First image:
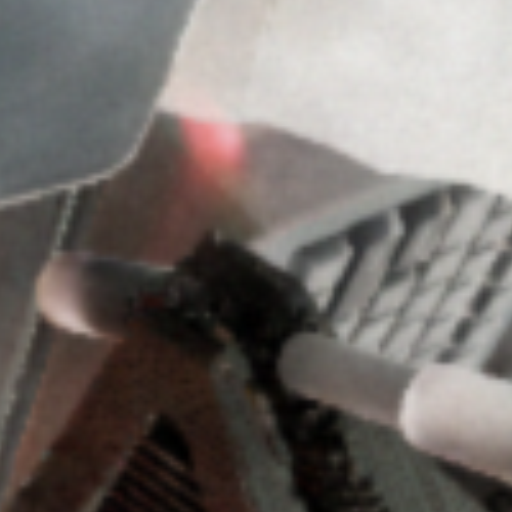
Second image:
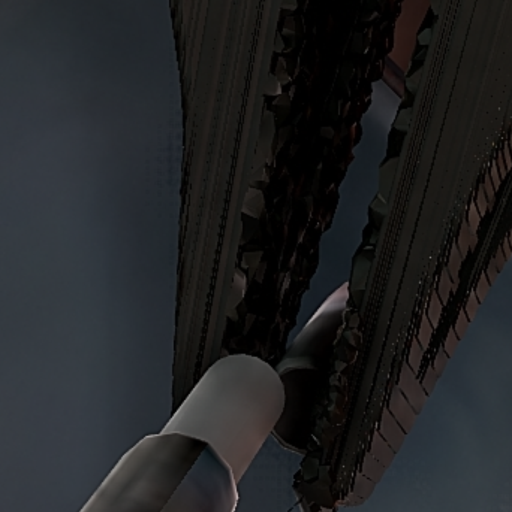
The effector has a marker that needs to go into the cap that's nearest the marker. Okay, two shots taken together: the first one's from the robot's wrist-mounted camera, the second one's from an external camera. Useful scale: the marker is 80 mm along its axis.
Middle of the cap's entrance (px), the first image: [176, 311]
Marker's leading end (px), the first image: [302, 361]
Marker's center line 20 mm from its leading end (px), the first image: [407, 397]
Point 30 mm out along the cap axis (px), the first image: [326, 342]
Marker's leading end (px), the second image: [243, 394]
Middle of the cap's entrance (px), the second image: [308, 409]
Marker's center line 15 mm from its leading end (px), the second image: [204, 450]
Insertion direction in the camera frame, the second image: [0.30, -0.38, 0.87]
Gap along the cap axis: 18 mm
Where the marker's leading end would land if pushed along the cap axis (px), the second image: [294, 331]
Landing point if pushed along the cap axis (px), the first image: [217, 342]
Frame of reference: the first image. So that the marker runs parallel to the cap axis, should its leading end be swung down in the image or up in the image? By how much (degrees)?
4 degrees down
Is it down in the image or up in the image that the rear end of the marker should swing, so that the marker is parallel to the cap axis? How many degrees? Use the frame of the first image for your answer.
4 degrees up
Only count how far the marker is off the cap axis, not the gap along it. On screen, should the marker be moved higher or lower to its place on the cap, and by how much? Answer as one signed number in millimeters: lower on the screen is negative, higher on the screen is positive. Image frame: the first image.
+3 mm
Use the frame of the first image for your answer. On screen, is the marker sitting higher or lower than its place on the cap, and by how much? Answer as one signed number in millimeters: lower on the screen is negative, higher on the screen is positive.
-3 mm
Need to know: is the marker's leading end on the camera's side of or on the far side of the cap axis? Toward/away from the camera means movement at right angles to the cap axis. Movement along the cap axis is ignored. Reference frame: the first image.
Far side
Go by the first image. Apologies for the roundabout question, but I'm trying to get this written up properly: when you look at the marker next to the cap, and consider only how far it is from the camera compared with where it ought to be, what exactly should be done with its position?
Move it closer to the camera
